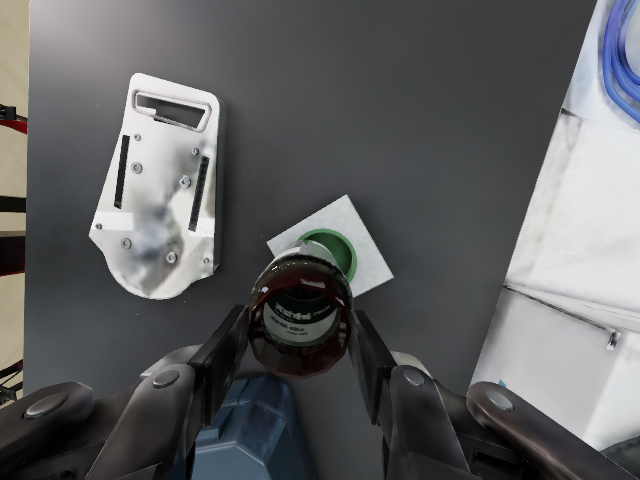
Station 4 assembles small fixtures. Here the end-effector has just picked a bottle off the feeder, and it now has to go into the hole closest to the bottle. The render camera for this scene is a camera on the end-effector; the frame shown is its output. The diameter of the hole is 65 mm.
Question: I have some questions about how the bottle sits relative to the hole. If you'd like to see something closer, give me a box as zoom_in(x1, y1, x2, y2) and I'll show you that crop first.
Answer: zoom_in(200, 180, 390, 370)
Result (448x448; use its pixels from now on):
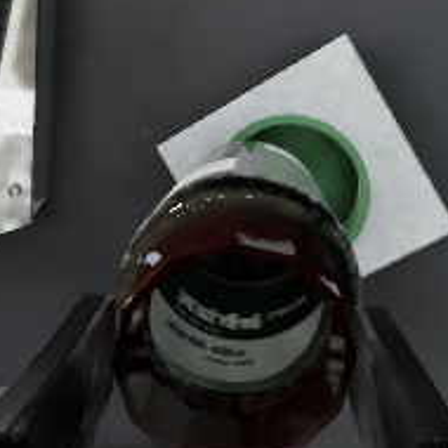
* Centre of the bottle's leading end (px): (249, 208)
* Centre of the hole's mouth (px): (289, 194)
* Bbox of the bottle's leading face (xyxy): [182, 142, 315, 272]
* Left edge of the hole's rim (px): (220, 192)
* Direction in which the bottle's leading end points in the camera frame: [-0.05, -0.12, 0.99]
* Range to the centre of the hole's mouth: 20.3 cm
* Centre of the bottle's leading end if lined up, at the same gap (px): (288, 196)
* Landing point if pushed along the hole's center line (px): (251, 205)
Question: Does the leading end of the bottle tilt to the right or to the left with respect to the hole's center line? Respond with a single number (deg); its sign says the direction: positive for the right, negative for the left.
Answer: -9.8
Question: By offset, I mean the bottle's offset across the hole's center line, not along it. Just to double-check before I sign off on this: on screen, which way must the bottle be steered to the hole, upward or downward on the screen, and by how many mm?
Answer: Upward, 6.0 mm
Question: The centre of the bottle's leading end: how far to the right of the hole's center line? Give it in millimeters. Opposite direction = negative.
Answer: -17.7
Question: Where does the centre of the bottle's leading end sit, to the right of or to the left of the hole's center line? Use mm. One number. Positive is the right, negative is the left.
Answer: -17.7
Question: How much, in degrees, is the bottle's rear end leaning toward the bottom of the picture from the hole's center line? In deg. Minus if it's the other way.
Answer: 1.3
